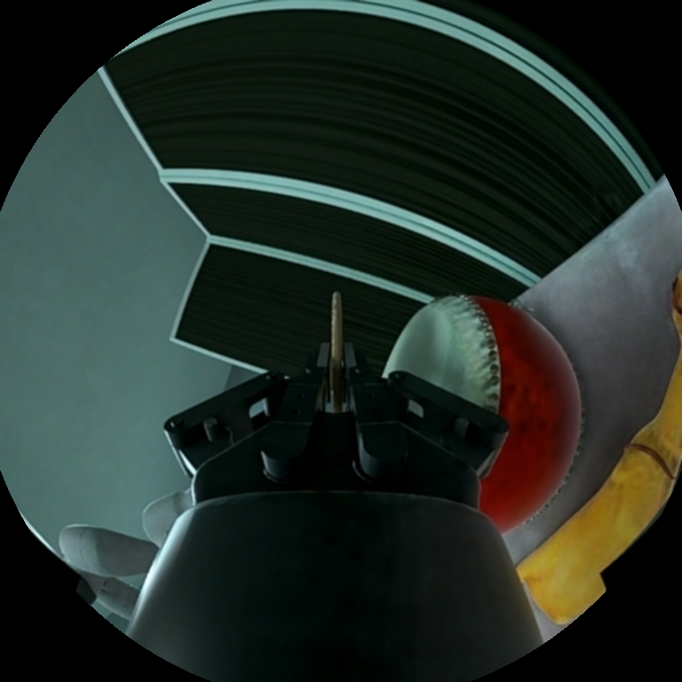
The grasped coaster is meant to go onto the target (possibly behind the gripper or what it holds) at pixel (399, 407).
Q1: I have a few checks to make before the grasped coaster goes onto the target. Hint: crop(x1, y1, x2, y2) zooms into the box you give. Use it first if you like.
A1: crop(230, 220, 630, 620)
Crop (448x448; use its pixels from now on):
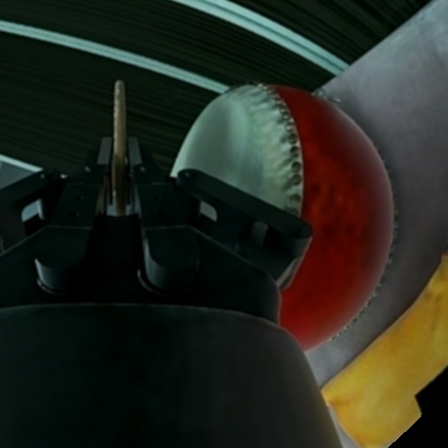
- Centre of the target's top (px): (189, 209)
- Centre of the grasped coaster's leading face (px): (123, 189)
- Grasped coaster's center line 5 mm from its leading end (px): (117, 189)
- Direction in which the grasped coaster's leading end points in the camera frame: [1.00, -0.01, 0.02]
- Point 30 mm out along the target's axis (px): (153, 200)
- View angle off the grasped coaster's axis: 89°
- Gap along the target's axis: 54.2 mm
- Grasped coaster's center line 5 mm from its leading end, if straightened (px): (117, 187)
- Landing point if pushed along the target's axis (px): (191, 207)

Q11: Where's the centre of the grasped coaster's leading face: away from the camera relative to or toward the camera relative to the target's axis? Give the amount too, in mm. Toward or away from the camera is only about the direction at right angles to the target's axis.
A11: Can't tell exactly from this view: somewhere between 6.0 mm toward and 4.0 mm away. I'd look again from closer, or from another side.

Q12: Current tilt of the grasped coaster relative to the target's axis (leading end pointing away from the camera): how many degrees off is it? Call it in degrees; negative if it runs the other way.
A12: -5

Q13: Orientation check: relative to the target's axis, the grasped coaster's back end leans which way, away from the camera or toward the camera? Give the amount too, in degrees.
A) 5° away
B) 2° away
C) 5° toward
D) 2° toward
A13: A
